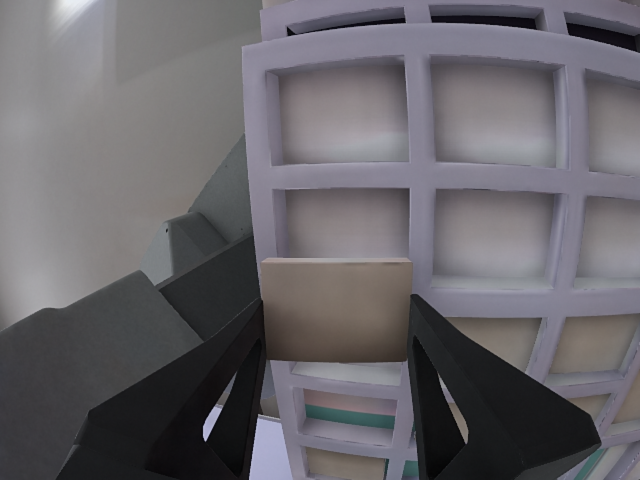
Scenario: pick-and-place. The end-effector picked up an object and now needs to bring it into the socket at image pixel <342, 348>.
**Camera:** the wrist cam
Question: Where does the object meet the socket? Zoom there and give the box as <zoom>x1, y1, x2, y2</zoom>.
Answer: <zoom>170, 120, 530, 480</zoom>
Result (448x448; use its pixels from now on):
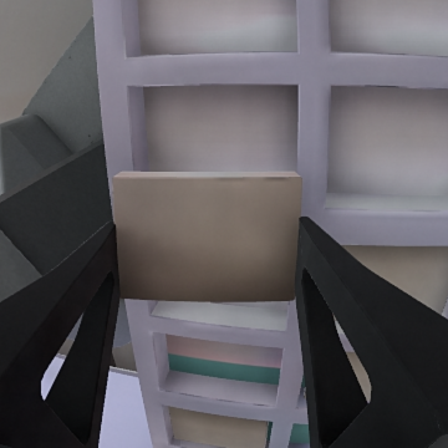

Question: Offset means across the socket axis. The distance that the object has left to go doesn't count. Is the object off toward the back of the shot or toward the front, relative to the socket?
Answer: Toward the front

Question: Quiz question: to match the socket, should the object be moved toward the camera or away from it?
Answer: Away from it

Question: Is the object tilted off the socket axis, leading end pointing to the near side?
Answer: no

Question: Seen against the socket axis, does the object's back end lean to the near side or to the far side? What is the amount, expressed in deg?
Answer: 14 degrees to the near side

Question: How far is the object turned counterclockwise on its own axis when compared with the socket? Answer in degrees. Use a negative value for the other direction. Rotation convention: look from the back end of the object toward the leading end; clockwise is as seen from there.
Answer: -1

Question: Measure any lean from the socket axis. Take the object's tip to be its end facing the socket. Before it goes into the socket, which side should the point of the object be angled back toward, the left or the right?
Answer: It should be angled back toward the right.
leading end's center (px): (207, 232)
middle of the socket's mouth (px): (214, 284)
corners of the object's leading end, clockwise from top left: (120, 171), (295, 171), (289, 287), (125, 285)
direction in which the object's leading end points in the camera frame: [0.08, -0.10, 0.99]
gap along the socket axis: 17.5 mm
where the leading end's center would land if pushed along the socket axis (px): (219, 208)
